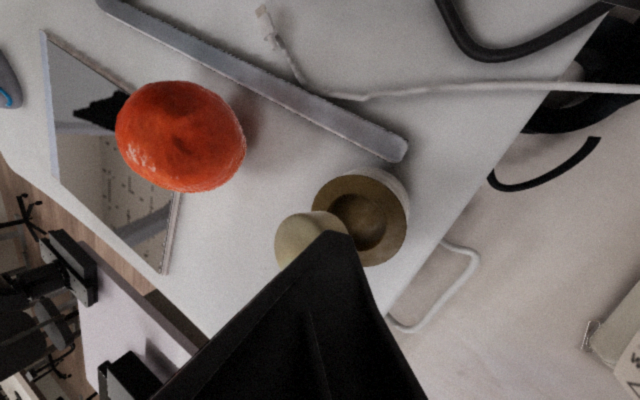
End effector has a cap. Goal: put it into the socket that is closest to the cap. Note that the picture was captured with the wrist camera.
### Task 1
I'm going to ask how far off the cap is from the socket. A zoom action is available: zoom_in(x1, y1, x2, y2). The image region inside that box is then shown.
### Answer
zoom_in(250, 150, 410, 310)
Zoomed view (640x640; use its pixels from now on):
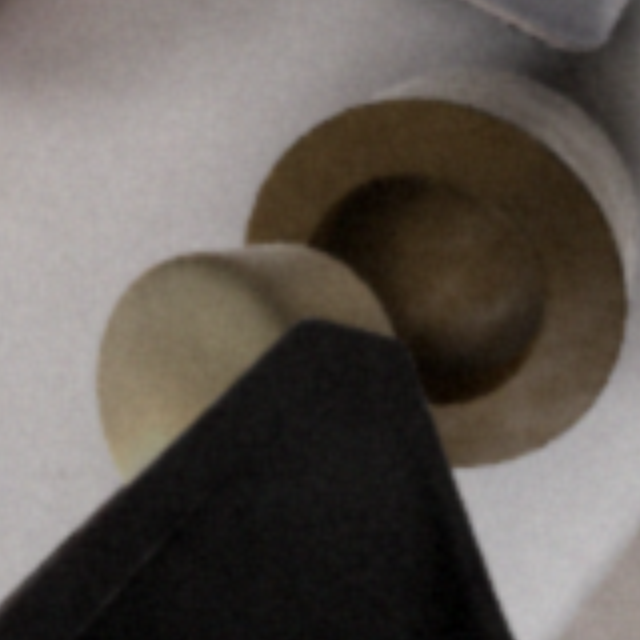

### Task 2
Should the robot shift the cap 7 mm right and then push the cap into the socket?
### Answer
Not yet. Swing the cap's rear end 11.4° right and 11.5° toward the bottom of the picture, pivoting on its leading end. Then make that move, and slide it straight in.
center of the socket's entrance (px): [416, 293]
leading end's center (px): [289, 372]
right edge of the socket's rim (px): [543, 312]
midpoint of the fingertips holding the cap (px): [259, 407]
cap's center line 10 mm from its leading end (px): [236, 390]
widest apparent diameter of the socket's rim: 250 px
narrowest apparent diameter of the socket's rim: 221 px
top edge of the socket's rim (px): [422, 173]
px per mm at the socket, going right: 7.0
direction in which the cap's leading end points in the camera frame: [0.57, -0.03, 0.82]
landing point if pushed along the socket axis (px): [369, 286]
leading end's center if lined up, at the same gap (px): [347, 383]
